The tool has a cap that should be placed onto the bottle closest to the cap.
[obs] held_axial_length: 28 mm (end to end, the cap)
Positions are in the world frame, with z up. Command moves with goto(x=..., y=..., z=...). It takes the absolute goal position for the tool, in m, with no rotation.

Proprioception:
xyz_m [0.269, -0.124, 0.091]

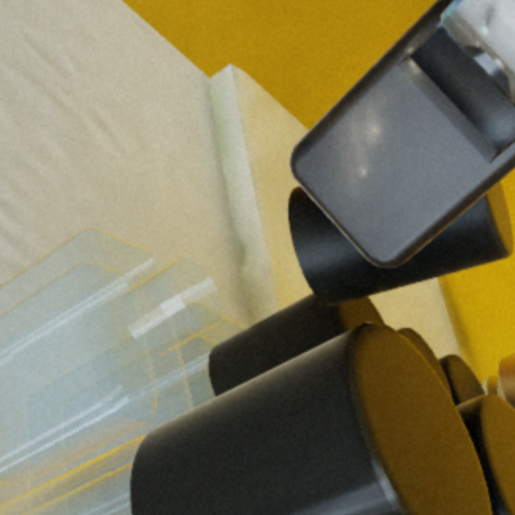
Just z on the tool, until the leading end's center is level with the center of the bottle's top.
goto(x=0.269, y=-0.124, z=0.071)
